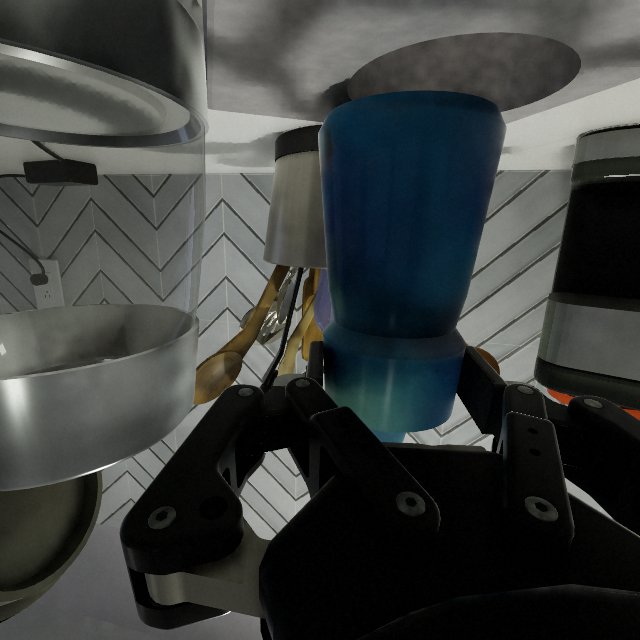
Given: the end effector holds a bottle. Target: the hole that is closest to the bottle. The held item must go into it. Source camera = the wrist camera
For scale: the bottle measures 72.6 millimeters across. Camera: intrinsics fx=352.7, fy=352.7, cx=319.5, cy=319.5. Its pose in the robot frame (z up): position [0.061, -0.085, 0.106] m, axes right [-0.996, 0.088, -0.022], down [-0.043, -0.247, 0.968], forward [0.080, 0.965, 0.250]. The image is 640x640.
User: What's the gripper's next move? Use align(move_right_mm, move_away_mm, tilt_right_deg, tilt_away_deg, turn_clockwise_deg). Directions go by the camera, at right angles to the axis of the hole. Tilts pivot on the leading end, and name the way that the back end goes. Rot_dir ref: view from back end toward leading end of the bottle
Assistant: align(14.9, -15.0, 0, 0, 0)
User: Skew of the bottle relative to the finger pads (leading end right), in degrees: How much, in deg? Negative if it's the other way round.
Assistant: 0
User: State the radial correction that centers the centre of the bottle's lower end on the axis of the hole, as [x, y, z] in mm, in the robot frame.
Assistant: [-12.1, -17.4, 0.0]
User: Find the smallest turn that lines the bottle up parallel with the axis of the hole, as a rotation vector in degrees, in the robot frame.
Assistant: [0, 0, 0]
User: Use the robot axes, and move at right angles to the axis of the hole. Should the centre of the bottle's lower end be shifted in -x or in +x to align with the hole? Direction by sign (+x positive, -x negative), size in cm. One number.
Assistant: -1.21
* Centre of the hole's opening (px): (452, 88)
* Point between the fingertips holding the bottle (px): (388, 357)
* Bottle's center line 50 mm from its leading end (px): (398, 248)
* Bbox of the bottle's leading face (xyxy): [324, 89, 502, 141]
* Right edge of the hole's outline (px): (573, 80)
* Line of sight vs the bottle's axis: 75°
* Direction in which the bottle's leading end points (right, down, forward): [0.02, -0.97, -0.25]
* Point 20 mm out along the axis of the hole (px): (446, 151)
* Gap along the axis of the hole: 0.57 cm
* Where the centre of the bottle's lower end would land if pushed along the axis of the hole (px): (409, 105)
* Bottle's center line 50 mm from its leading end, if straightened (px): (398, 248)
